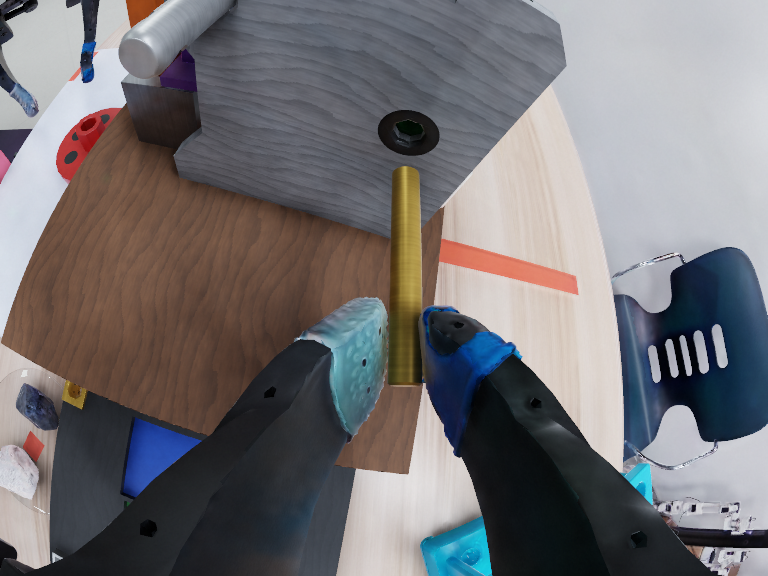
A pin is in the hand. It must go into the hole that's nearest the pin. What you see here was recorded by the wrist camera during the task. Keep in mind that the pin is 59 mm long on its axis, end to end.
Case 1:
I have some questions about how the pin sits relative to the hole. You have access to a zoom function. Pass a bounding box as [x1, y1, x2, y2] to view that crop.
[340, 100, 550, 310]
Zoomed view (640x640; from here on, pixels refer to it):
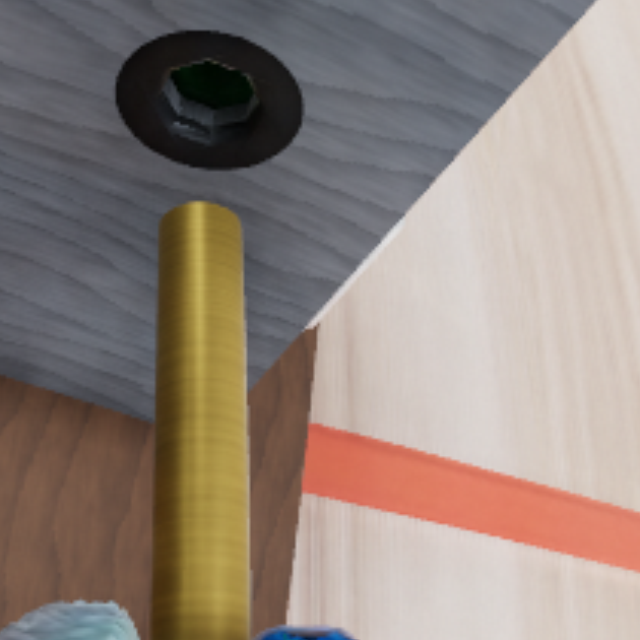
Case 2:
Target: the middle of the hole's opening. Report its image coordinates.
[209, 103]
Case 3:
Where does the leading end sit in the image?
[199, 224]
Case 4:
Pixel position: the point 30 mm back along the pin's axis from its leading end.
[201, 509]
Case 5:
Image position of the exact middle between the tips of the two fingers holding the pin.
[198, 609]
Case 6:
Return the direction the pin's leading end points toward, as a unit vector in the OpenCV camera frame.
[0.03, -0.94, 0.34]
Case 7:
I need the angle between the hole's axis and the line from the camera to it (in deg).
41.6°
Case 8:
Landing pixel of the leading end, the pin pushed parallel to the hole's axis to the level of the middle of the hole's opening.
[212, 164]
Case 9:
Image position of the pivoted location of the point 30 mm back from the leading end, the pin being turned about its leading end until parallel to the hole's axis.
[142, 495]
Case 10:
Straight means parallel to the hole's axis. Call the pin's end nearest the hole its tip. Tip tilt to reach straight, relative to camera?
2.2° away from the camera.
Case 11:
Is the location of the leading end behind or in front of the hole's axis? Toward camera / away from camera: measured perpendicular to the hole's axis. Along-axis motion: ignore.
behind
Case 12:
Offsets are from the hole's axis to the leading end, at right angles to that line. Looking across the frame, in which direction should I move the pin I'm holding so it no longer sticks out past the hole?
To the left.
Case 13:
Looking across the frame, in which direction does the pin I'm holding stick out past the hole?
To the right.
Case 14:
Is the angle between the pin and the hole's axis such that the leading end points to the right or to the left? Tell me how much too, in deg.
left, 9.6°
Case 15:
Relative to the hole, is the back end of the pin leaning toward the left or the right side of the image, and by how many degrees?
Toward the right side, 9.6 degrees
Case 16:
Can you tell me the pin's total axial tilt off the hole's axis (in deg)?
9.9°
